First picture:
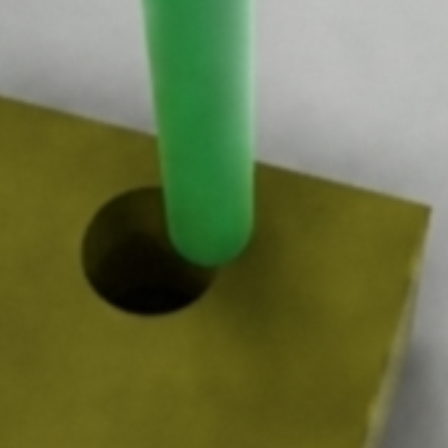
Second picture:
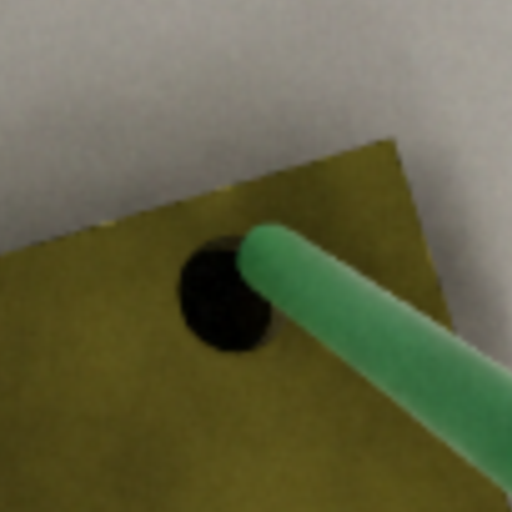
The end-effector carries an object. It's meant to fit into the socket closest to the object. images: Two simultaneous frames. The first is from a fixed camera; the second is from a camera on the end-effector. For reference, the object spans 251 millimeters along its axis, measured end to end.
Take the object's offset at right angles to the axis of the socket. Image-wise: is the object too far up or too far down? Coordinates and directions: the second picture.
Too far up
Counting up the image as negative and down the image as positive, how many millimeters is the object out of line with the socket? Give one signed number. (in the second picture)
-4 mm
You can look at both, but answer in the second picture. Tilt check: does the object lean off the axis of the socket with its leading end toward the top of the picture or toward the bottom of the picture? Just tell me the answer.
up
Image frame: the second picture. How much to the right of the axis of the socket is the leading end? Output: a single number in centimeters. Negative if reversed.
+0.4
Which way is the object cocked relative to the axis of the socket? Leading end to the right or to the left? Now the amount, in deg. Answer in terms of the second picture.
left, 8 degrees
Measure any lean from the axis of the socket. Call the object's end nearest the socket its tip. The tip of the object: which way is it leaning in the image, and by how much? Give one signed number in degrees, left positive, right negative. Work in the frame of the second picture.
8°
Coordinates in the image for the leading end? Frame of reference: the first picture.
(210, 221)
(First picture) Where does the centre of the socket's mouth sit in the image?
(152, 249)
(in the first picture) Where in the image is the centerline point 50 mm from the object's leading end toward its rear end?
(197, 52)
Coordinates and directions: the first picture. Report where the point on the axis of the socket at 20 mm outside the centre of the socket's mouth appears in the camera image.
(151, 127)
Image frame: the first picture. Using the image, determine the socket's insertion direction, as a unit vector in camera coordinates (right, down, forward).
[-0.06, 0.61, 0.79]
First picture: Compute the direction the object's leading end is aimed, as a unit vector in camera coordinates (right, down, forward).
[-0.04, 0.35, 0.94]
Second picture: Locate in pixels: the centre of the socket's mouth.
(234, 293)
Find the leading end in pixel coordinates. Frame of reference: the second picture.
(270, 258)
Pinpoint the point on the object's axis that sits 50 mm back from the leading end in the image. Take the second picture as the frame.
(412, 364)
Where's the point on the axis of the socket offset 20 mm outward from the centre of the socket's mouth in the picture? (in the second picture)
(254, 281)
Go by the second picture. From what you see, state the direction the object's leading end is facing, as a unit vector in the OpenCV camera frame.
[-0.33, -0.11, 0.94]
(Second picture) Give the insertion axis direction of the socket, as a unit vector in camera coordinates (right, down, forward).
[-0.19, 0.16, 0.97]
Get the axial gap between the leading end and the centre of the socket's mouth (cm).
0.3 cm
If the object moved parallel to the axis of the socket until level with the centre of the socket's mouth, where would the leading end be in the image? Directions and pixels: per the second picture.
(267, 260)
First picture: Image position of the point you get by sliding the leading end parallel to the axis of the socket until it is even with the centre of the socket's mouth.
(210, 240)
